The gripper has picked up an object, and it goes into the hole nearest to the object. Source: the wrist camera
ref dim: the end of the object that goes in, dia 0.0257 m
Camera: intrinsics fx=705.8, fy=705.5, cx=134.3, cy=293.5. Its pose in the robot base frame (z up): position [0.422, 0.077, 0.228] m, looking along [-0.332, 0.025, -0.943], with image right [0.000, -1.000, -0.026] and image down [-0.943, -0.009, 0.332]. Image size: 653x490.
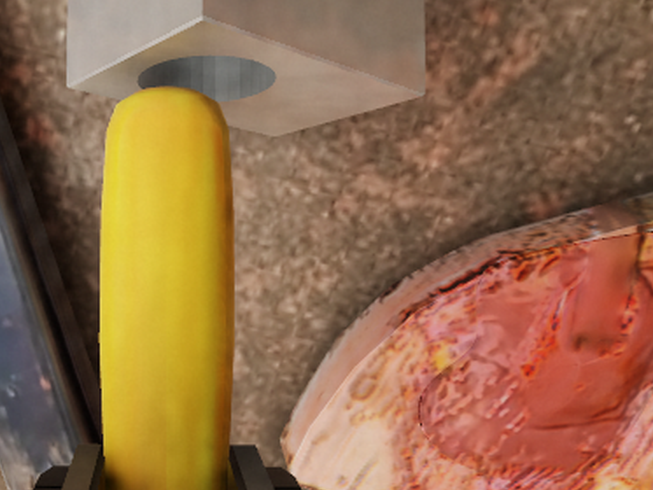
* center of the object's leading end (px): [167, 93]
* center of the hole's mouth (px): [206, 81]

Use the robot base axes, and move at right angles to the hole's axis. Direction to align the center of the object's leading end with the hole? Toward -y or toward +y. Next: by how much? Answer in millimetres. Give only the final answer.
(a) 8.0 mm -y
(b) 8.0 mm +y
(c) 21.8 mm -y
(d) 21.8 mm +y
a

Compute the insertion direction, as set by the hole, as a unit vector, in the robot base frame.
[0.93, 0.00, -0.37]
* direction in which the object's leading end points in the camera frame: [0.00, -1.00, -0.05]

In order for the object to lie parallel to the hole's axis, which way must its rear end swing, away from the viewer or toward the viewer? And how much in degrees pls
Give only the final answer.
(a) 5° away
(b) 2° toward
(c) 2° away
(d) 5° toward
d

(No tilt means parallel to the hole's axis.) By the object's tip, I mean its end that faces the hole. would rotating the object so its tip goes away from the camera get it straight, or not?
yes

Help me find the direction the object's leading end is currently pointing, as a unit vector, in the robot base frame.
[0.96, 0.01, -0.29]
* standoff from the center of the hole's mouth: 3.5 mm

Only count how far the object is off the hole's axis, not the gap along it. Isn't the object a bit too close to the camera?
Yes

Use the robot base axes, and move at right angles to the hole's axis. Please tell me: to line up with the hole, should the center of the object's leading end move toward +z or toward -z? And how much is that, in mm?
2.9 mm -z
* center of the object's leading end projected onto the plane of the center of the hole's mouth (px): [167, 76]
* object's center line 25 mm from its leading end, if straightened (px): [166, 215]
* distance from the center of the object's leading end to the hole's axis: 8.6 mm
